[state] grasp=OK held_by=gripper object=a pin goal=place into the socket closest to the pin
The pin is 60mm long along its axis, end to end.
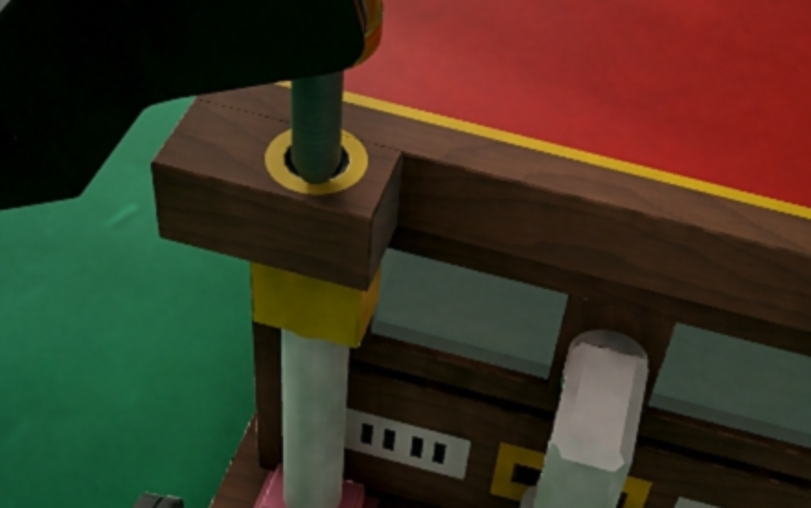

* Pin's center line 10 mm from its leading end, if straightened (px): (316, 113)
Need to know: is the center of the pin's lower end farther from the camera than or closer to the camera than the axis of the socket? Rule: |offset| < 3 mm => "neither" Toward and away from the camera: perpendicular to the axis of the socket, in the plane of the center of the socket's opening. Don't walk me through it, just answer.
Closer
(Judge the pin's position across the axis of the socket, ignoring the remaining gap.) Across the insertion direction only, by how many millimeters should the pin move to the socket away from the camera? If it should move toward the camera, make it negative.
+4 mm
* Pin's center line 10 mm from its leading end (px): (316, 118)
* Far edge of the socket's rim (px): (317, 139)
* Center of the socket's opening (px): (316, 158)
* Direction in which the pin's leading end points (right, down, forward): [-0.14, 0.64, 0.76]
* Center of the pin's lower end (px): (315, 173)
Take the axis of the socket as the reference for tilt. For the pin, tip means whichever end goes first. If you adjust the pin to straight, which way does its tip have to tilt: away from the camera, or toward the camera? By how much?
Toward the camera, 5 degrees
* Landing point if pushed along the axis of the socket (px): (315, 179)
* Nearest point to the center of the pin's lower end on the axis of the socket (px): (316, 153)
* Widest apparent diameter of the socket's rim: 57 px
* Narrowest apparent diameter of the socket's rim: 38 px
